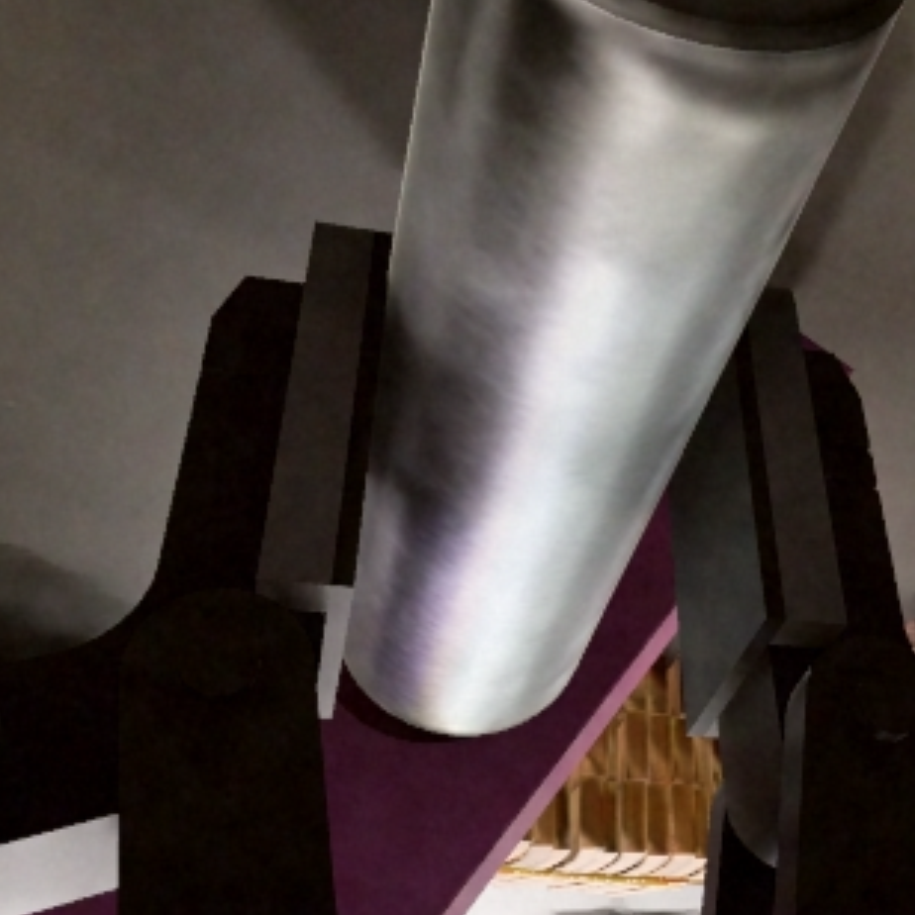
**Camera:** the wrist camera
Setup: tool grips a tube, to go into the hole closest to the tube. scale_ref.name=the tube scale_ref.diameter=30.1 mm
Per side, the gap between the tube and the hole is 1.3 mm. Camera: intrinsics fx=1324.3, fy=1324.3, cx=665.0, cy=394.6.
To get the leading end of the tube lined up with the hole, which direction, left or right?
Left

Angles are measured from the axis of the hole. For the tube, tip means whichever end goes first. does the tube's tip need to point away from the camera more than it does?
yes

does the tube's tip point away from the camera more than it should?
no

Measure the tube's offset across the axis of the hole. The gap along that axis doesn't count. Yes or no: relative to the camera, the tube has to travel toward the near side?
No

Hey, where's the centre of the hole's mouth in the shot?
(435, 623)

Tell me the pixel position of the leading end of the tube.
(461, 620)

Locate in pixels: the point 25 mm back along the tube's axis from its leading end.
(495, 513)

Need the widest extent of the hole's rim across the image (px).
243 px

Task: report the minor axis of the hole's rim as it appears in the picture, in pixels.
227 px

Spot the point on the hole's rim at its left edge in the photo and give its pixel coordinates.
(314, 604)

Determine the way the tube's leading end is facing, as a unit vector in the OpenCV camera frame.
[-0.26, 0.59, 0.76]

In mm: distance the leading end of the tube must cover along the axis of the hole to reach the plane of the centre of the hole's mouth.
19 mm

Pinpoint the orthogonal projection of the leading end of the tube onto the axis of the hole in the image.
(444, 568)

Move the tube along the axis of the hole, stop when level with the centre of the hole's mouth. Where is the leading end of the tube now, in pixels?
(450, 672)
